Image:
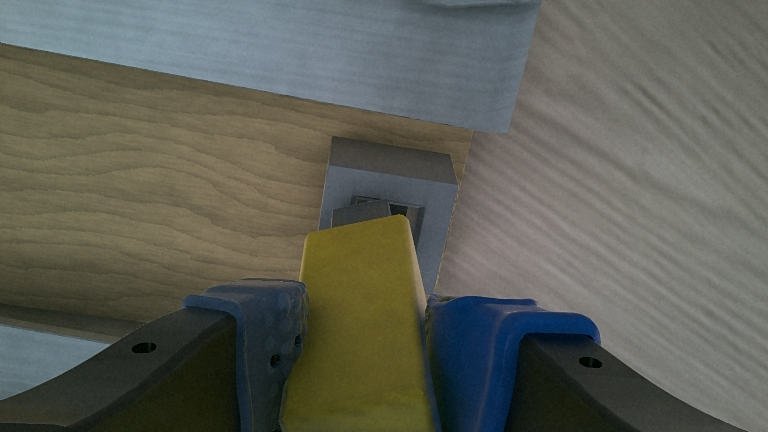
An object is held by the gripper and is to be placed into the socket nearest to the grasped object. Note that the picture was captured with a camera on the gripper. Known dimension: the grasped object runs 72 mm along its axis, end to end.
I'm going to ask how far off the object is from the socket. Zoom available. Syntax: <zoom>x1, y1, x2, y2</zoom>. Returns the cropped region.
<zoom>210, 90, 460, 340</zoom>
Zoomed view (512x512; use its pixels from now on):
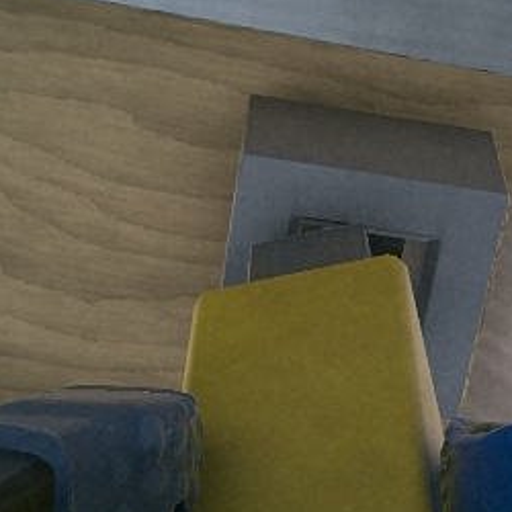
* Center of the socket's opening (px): (354, 293)
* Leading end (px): (319, 272)
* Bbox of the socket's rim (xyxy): [273, 219, 437, 364]
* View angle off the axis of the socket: 27°
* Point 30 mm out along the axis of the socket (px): (360, 445)
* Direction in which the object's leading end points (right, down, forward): [-0.03, -0.43, 0.90]
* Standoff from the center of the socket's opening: 0.6 mm
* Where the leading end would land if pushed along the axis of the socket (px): (319, 270)

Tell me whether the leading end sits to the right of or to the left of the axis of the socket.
Left

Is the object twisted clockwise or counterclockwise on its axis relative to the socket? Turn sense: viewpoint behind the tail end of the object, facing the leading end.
Counterclockwise

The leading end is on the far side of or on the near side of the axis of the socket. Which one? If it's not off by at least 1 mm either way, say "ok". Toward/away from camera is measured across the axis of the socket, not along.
Near side

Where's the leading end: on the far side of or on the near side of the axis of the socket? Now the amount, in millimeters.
Near side, 2.9 mm

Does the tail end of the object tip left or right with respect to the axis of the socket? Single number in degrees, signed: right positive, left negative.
0

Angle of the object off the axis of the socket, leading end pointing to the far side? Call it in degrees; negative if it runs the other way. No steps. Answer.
0
